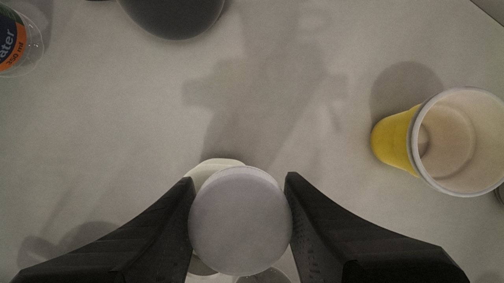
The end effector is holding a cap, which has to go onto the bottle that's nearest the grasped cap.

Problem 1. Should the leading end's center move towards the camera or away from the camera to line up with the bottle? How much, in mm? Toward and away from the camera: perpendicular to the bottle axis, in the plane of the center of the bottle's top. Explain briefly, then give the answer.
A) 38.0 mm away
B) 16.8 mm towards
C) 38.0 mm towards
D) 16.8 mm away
Leading end at (240, 211), bottle at (204, 241)
Gap along the axis ≈ 4.1 mm
Pushed straight on, it lands at (240, 208)
Its miss has a component of 38.7 px towards the camera
Scale that way ≈ 2.3 px/mm
Offset = 38.7 / 2.3 = 16.8 mm
Answer: D
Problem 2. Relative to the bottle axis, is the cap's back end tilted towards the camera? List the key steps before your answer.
If it were straight, the cap would be seen about 15° from end-on
It's seen about 18° from end-on
Its back end leans 18 - 15 = 3° away from the camera, so its leading end points towards the camera
Answer: no
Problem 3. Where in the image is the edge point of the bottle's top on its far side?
(197, 279)
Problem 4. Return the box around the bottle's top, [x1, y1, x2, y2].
[165, 203, 243, 280]
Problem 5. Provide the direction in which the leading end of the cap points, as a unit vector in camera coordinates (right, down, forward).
[-0.03, -0.07, 1.00]
